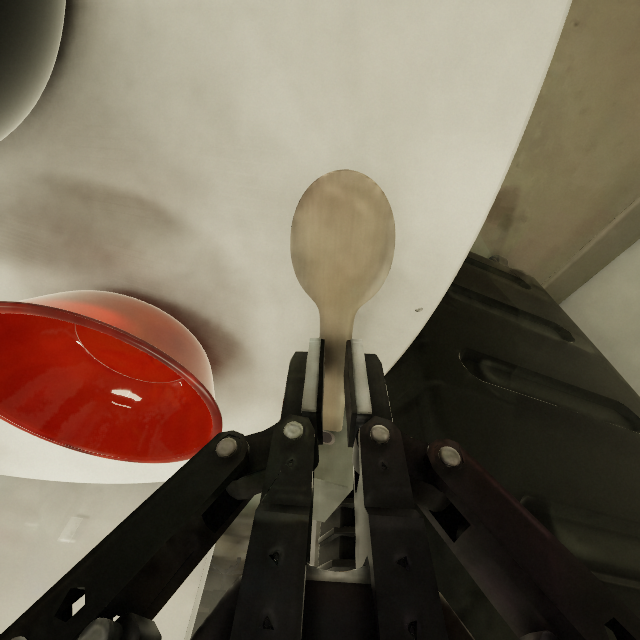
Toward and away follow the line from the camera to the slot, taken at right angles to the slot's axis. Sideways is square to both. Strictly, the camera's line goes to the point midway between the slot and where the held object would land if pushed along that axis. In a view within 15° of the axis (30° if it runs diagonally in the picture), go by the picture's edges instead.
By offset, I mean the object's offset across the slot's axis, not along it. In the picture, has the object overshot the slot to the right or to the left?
It has overshot to the right.
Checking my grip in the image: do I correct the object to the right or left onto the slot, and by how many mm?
Left, 3.2 mm
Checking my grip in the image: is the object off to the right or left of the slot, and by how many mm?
Right, 3.2 mm
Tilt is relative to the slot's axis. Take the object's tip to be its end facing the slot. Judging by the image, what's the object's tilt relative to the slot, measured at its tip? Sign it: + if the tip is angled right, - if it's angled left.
13°
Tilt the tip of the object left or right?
Left
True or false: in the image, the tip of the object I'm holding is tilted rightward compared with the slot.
True
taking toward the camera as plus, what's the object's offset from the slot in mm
-6.1 mm
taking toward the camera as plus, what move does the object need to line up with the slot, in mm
+6.1 mm
